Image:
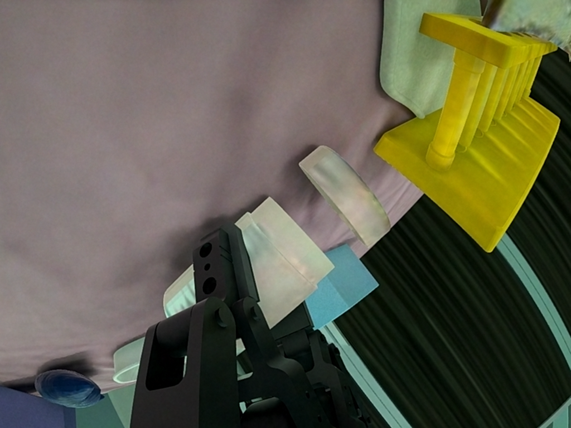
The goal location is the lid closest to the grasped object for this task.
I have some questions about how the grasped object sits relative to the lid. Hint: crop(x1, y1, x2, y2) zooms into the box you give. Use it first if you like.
crop(230, 120, 420, 310)
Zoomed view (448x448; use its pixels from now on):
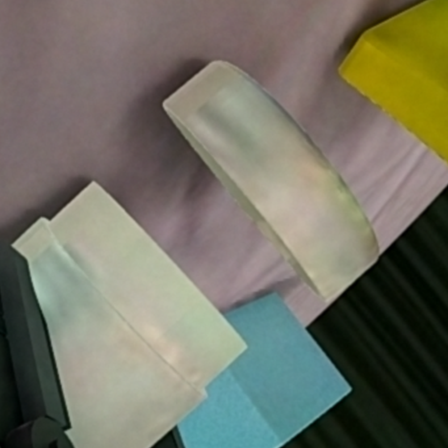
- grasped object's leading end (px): (170, 264)
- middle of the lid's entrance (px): (244, 203)
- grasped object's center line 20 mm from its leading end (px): (98, 330)
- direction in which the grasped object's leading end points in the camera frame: [0.73, -0.68, 0.03]
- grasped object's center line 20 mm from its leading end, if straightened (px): (96, 323)
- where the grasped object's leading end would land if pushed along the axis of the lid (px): (243, 204)

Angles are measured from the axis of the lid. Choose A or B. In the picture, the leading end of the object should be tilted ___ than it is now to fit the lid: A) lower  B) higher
A

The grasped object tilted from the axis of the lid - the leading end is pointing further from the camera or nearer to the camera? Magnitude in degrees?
further, 8 degrees

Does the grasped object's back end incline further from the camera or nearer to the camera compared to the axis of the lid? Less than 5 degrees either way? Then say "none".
nearer

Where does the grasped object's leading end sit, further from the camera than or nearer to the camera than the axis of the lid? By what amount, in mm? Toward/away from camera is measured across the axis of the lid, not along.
Unclear from this view: probably between 0 mm and 26 mm further. A closer look or another angle would help.
